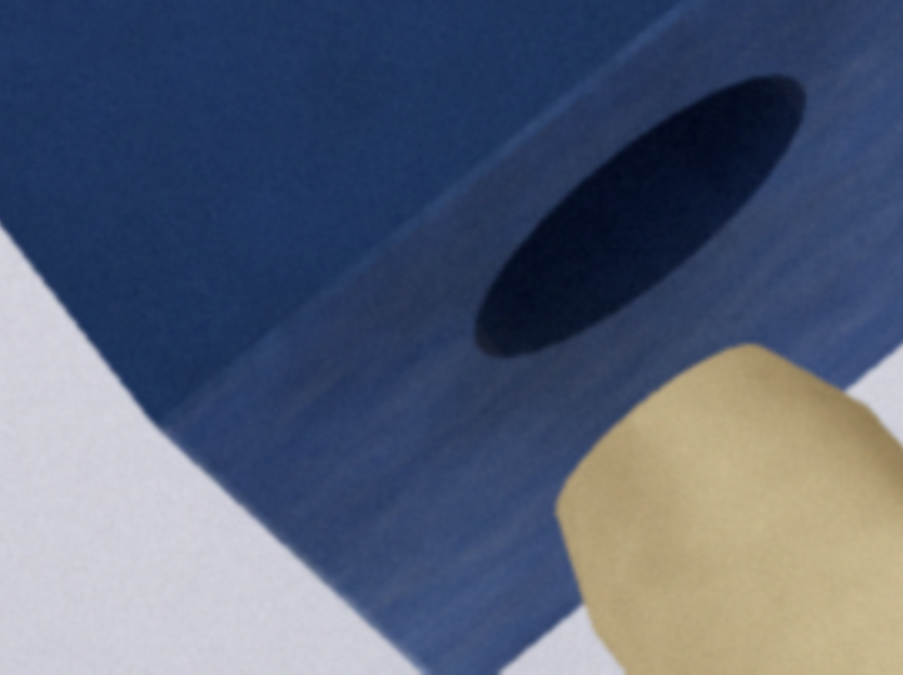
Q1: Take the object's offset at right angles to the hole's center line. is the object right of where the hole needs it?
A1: no
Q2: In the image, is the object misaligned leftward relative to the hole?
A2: Yes
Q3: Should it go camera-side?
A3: Yes.
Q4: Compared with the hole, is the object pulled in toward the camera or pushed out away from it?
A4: Pushed out
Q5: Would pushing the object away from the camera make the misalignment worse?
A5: Yes
